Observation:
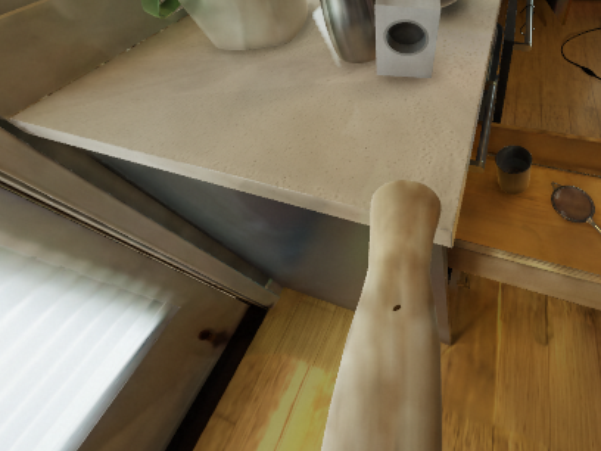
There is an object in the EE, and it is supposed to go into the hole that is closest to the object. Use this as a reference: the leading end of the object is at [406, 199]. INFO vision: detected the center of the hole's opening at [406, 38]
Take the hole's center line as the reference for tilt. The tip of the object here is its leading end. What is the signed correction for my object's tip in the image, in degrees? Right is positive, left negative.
-2.8°

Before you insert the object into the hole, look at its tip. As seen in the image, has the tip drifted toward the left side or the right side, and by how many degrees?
The right side, 2.8 degrees

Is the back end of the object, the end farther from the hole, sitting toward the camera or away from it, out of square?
Toward the camera

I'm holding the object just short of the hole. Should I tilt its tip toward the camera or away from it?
Toward the camera.
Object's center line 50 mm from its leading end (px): [400, 273]

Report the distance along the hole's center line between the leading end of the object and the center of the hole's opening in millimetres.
Hard to tell at this size: about 188 to 224 mm. A closer look would help.
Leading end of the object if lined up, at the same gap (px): [396, 199]
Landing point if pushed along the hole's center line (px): [411, 39]
